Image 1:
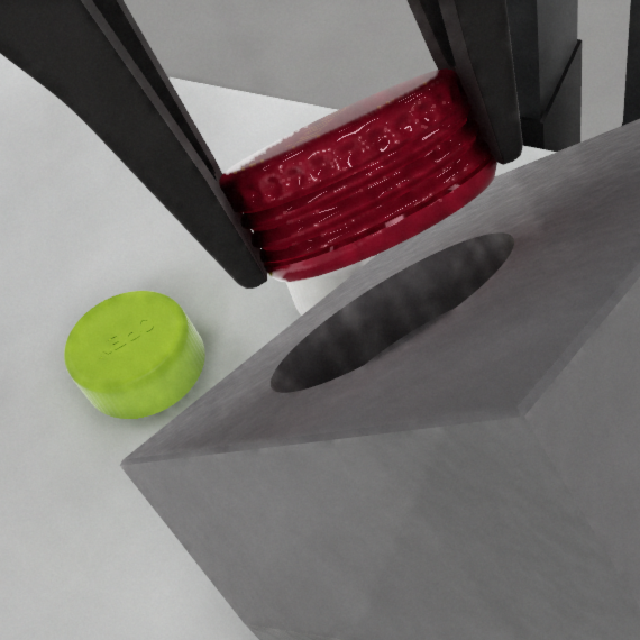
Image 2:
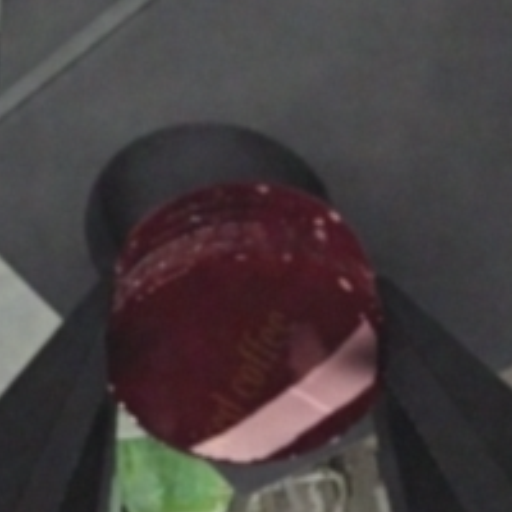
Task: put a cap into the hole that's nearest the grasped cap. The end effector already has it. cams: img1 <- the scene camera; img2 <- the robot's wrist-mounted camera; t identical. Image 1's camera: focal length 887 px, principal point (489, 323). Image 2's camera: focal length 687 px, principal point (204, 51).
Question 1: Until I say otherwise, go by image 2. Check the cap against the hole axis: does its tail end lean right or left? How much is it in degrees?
5 degrees right
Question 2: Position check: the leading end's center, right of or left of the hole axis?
Right
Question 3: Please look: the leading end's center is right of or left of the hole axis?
Right
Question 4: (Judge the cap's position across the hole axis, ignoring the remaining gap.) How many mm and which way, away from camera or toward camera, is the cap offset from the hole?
1.1 mm toward the camera.
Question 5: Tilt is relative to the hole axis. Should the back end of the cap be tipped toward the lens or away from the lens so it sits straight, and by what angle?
Toward the lens, 2°
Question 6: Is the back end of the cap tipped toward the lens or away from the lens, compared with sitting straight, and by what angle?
Away from the lens, 2°
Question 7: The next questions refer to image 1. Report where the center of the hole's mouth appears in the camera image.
(391, 307)
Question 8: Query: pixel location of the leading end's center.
(385, 224)
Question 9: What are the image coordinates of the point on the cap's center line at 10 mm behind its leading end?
(355, 163)
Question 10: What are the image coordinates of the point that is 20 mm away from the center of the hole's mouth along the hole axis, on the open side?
(320, 195)
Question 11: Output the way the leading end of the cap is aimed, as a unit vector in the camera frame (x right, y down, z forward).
[0.40, 0.85, 0.33]
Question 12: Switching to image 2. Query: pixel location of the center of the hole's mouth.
(209, 237)
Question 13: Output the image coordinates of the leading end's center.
(241, 280)
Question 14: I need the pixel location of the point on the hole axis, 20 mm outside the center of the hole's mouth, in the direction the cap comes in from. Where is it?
(196, 320)
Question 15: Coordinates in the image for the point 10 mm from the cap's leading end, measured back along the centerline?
(244, 330)
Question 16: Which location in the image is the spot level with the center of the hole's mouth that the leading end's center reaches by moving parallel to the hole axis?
(244, 236)
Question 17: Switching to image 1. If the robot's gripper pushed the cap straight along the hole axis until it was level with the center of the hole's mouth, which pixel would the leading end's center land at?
(423, 286)
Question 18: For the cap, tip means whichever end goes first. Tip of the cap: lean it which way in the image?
Right
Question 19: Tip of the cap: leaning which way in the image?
Left
